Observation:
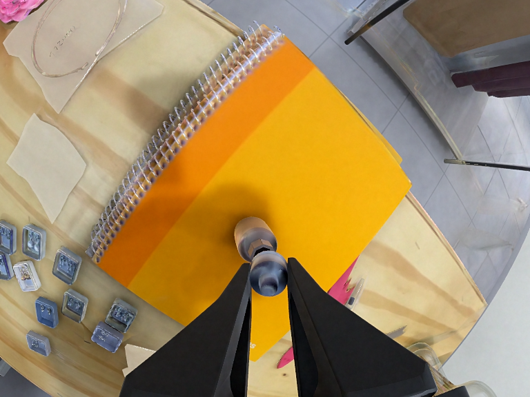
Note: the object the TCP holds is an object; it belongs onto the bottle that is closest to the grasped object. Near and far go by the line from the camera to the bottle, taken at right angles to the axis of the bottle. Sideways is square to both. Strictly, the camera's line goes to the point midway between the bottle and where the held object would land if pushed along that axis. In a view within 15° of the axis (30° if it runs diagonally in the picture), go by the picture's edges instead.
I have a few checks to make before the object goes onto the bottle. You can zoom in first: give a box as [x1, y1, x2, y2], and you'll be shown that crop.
[220, 210, 320, 310]
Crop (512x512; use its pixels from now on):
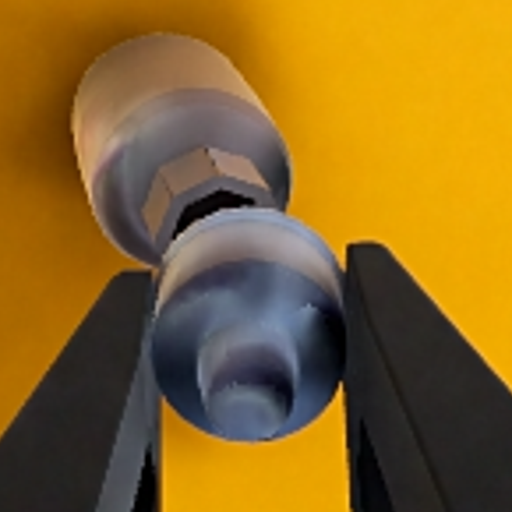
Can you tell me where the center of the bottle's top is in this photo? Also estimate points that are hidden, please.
(221, 237)
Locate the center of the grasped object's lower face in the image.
(251, 299)
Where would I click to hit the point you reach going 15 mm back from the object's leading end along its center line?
(251, 369)
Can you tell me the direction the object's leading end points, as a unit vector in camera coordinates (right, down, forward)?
[0.02, -0.10, 0.99]
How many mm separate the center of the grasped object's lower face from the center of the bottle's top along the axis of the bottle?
13 mm
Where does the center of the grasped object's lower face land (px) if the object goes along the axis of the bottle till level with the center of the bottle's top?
(224, 243)
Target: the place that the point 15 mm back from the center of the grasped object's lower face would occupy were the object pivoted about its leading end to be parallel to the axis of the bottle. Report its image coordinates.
(292, 381)
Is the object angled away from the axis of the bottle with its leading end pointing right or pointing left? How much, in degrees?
9.2 deg right
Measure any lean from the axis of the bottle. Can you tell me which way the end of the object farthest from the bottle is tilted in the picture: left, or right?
Left
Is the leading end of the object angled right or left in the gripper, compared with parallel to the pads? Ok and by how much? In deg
1.2 deg right
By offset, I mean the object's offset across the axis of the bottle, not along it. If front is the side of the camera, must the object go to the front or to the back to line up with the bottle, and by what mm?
To the front, 1 mm.
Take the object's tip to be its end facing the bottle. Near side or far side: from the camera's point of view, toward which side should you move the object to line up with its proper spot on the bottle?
Near side
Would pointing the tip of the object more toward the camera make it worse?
No
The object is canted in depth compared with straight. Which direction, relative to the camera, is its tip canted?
Away from the camera
